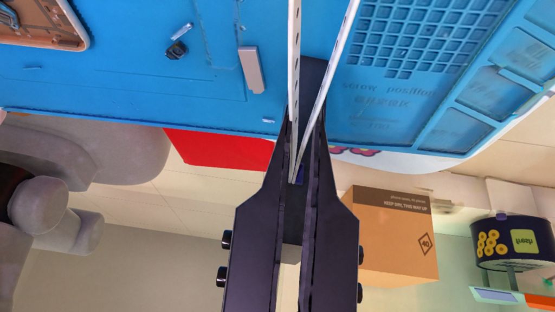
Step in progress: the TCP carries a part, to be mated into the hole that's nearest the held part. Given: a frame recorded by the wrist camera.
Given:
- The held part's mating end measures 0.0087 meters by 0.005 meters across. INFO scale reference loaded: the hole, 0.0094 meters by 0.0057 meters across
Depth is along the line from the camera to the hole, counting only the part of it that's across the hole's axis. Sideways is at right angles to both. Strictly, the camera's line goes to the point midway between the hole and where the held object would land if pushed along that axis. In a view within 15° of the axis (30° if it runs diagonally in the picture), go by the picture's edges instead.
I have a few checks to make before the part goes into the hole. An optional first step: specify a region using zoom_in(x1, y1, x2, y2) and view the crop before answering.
zoom_in(240, 120, 340, 220)
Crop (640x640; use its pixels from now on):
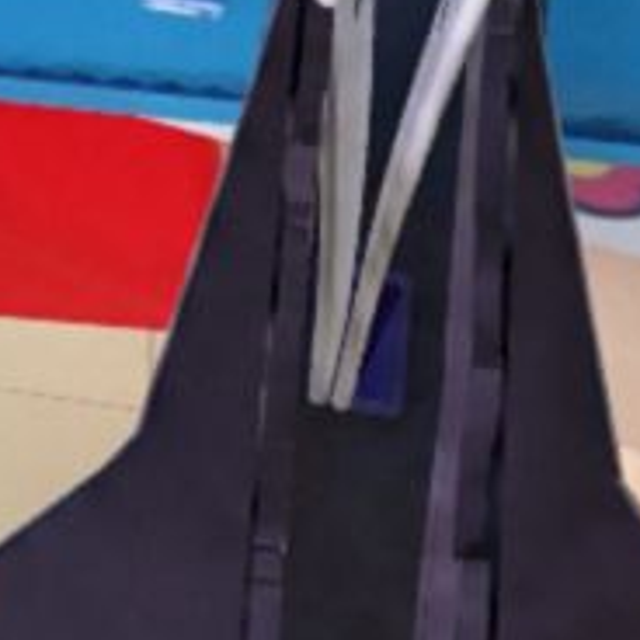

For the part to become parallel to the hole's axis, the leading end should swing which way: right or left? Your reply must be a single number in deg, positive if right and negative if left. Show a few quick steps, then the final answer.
Leading end at [339, 359]
30 mm back along its center line: [380, 130]
If it were straight, that would be at [436, 152]
The difference has a component of 59.4 px left
At about 17.64 px/mm, that's 59.4 / 17.64 = 3.4 mm
Its rear end leans asin(3.4 / 30) = 7° that way, so its leading end points right
Answer: -7

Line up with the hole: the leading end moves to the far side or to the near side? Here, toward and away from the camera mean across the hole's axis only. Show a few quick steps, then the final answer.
Leading end at [339, 359], hole at [360, 337]
Gap along the axis ≈ 3.4 mm
Pushed straight in, it lands at [330, 378]
Its miss has a component of 49.8 px to the near side
Scale that way ≈ 12.51 px/mm
Offset = 49.8 / 12.51 = 4.0 mm
Answer: Far side

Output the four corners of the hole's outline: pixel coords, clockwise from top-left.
[328, 273], [404, 286], [393, 403], [315, 390]

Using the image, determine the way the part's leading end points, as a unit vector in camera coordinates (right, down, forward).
[-0.04, 0.49, 0.87]

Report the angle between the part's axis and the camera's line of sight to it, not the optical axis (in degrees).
26°

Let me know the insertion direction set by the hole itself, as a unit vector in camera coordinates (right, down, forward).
[-0.14, 0.45, 0.88]
